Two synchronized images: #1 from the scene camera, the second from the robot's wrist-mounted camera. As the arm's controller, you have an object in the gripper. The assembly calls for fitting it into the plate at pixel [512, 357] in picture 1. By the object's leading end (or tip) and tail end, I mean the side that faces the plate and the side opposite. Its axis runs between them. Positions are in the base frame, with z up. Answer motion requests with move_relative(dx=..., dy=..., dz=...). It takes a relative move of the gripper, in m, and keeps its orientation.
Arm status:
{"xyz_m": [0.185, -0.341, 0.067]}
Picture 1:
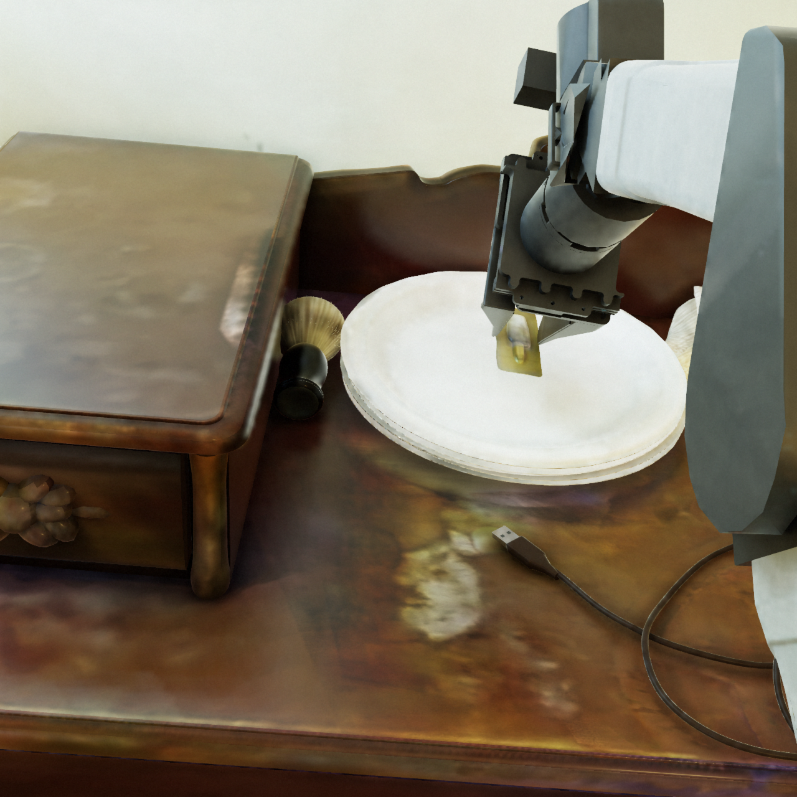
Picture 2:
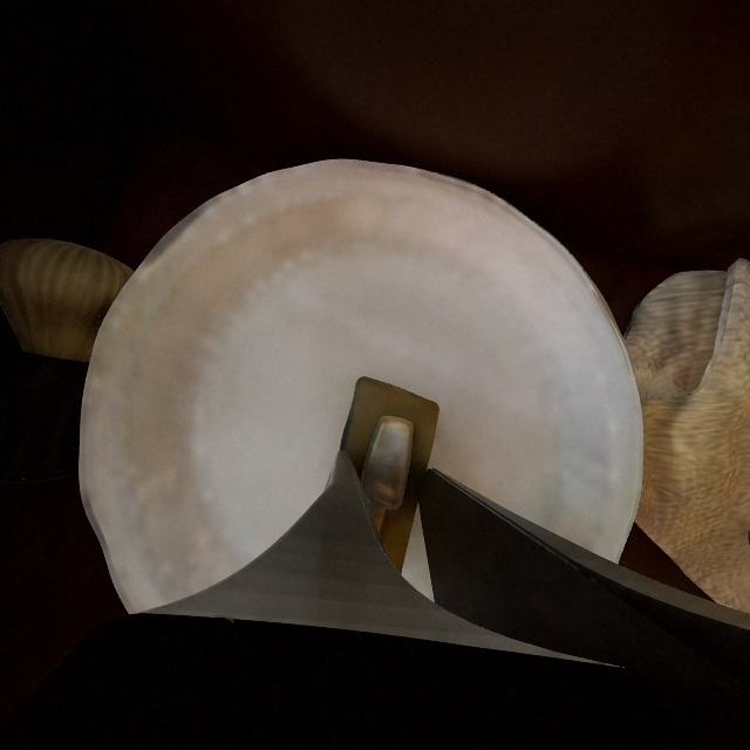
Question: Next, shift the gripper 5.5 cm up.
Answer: move_relative(dx=0.000, dy=0.000, dz=0.055)
